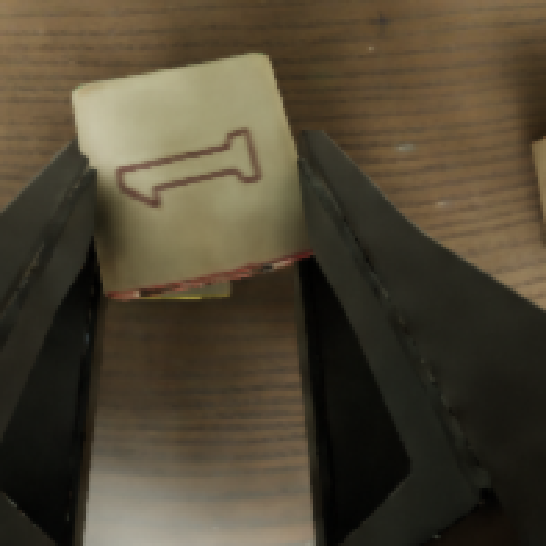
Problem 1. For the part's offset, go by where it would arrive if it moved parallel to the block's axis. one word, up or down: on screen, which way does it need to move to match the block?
down
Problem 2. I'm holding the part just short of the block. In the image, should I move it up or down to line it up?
down
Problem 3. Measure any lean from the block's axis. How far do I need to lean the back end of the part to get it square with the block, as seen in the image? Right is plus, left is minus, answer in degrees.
-2°
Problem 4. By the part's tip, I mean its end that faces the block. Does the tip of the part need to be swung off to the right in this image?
Yes.
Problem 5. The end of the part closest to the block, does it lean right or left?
It leans left.
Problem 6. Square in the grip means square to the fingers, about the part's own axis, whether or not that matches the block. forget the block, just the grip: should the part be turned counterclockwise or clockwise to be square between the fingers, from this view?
clockwise
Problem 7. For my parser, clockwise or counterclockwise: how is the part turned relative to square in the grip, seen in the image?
counterclockwise
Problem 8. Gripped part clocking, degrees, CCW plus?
+12°
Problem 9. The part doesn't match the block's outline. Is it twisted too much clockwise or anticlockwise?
anticlockwise
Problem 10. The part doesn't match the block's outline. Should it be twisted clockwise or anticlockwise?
clockwise
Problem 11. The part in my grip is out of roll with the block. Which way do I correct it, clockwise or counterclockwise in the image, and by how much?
Clockwise, by 10°.
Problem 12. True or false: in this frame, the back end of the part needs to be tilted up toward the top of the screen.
False
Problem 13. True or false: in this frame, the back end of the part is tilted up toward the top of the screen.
True
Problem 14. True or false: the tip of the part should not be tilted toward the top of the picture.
False
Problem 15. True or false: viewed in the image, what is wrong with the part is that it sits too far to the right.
True
